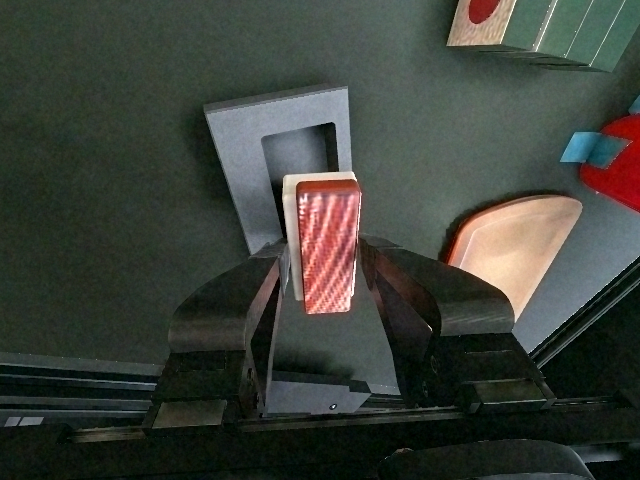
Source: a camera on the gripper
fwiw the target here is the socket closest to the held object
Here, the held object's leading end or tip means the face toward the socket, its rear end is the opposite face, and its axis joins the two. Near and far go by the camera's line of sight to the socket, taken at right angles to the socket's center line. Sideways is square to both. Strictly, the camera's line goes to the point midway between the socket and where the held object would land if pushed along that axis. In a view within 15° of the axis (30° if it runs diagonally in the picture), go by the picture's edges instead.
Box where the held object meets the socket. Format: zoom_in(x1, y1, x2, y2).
zoom_in(140, 70, 440, 370)
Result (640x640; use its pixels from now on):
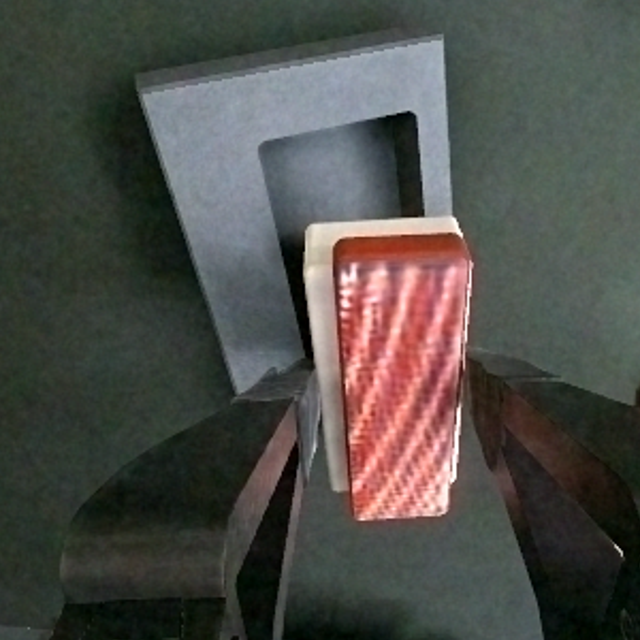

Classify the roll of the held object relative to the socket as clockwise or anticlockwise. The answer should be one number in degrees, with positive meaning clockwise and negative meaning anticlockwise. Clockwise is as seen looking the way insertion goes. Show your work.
Across its leading end, its midline runs from (319, 344) to (449, 336)
Matched to the socket, that would run from (320, 348) to (449, 332)
So it's rolled about 4° clockwise
Answer: 4

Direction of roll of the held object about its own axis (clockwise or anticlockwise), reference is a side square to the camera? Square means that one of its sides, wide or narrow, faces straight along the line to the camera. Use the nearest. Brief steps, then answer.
Across its leading end, its midline runs from (319, 344) to (449, 336)
Square to the camera, that would run from (320, 348) to (449, 332)
So it's rolled about 4° clockwise
Answer: clockwise

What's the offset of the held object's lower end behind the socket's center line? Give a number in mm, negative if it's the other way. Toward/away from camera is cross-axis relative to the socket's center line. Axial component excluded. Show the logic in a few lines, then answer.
Leading end at (384, 340), socket at (360, 273)
Gap along the axis ≈ 8.4 mm
Pushed straight in, it lands at (374, 325)
Its miss has a component of 50.6 px away from the viewer
Scale that way ≈ 3.24 px/mm
Offset = 50.6 / 3.24 = 15.6 mm
Answer: 15.6

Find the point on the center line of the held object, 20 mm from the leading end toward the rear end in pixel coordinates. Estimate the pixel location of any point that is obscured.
(391, 392)

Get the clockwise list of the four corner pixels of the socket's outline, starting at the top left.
(255, 142), (416, 109), (436, 367), (316, 404)

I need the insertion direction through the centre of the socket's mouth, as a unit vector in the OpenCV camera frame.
[-0.33, -0.52, 0.79]

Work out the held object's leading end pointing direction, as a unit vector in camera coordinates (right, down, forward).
[-0.07, -0.63, 0.77]

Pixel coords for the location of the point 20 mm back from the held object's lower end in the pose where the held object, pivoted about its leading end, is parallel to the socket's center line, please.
(413, 382)
